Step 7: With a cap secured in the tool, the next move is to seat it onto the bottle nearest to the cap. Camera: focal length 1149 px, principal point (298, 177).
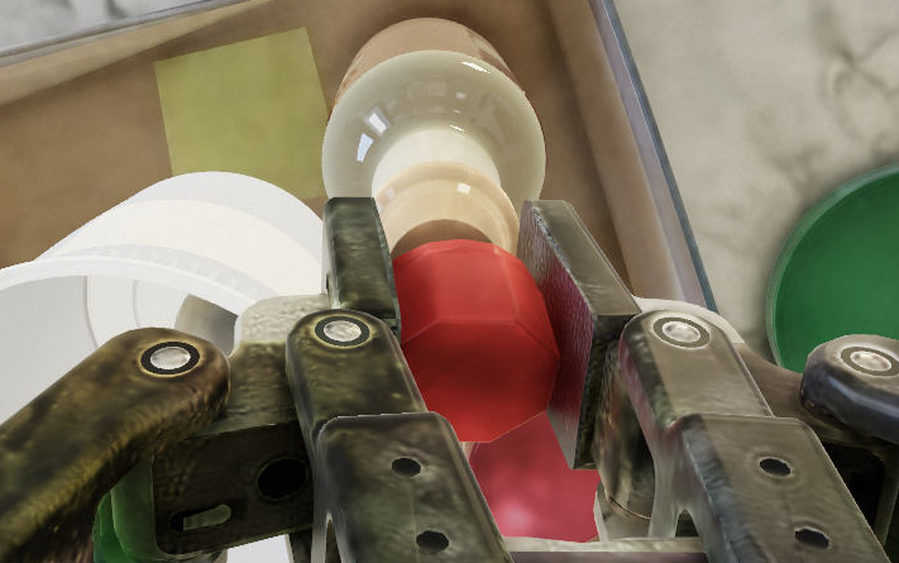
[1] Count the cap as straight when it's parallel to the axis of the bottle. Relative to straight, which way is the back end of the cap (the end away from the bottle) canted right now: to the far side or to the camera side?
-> Far side

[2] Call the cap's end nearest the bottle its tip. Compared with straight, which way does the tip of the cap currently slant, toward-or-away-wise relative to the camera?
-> Toward the camera

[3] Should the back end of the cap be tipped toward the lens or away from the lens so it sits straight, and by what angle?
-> Toward the lens, 26°

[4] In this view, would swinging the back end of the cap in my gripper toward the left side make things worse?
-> No

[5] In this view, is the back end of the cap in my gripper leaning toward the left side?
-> No
